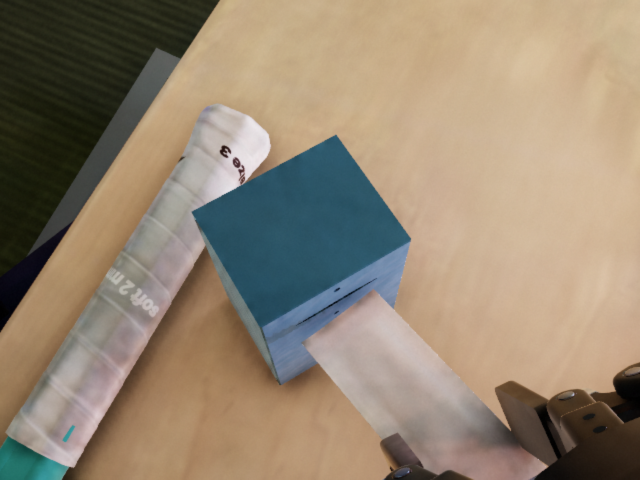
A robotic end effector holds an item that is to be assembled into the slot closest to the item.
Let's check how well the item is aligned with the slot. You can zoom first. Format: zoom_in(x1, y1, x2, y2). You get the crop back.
zoom_in(250, 190, 540, 480)
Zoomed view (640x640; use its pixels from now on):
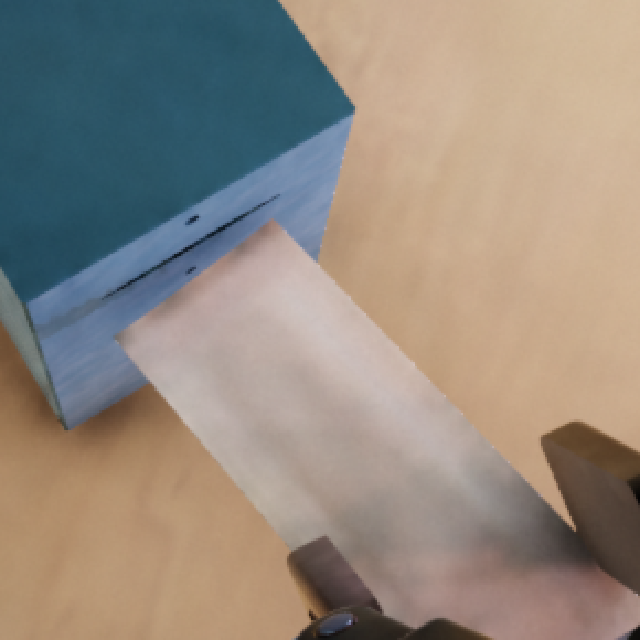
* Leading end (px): (194, 277)
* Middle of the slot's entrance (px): (191, 246)
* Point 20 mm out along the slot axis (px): (252, 341)
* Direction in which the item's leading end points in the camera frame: [-0.59, -0.62, 0.52]
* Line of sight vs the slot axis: 75°
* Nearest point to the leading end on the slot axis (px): (204, 266)

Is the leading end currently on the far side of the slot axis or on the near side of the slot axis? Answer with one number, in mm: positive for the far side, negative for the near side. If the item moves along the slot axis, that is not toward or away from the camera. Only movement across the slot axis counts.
3

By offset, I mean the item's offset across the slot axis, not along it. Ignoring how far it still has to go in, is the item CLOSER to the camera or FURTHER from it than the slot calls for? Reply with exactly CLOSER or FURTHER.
FURTHER

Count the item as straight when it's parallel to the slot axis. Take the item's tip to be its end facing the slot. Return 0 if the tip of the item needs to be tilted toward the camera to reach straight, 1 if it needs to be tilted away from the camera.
0

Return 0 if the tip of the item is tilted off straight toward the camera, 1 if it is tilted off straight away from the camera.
1

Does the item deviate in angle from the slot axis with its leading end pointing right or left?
Left
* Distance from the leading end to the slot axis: 4 mm
